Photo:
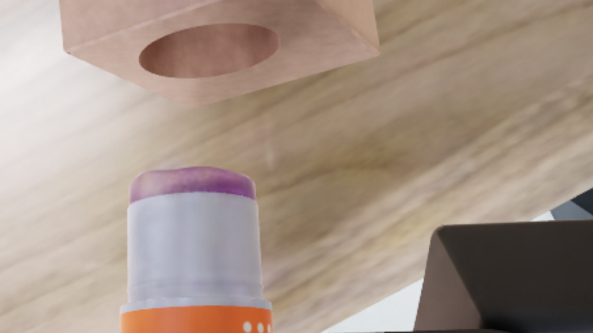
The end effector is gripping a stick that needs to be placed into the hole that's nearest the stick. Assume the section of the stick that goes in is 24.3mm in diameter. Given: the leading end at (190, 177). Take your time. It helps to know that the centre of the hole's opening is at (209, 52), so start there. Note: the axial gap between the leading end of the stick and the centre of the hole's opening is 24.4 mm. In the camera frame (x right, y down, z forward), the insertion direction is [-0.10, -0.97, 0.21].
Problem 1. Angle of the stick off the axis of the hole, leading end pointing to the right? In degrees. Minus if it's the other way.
5
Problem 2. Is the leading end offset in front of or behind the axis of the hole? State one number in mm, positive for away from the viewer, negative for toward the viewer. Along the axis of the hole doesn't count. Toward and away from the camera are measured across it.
-1
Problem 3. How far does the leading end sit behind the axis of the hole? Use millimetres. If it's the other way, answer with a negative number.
-1
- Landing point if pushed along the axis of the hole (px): (176, 55)
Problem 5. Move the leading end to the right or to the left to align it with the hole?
Right
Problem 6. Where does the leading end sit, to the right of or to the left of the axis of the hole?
Left
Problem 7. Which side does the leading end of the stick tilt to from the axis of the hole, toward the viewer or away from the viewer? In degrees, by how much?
1° away
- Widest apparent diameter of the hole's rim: 143 px
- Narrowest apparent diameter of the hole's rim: 52 px
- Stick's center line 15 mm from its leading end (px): (193, 256)
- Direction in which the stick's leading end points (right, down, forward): [-0.02, -0.98, 0.22]
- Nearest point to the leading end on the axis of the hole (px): (224, 174)
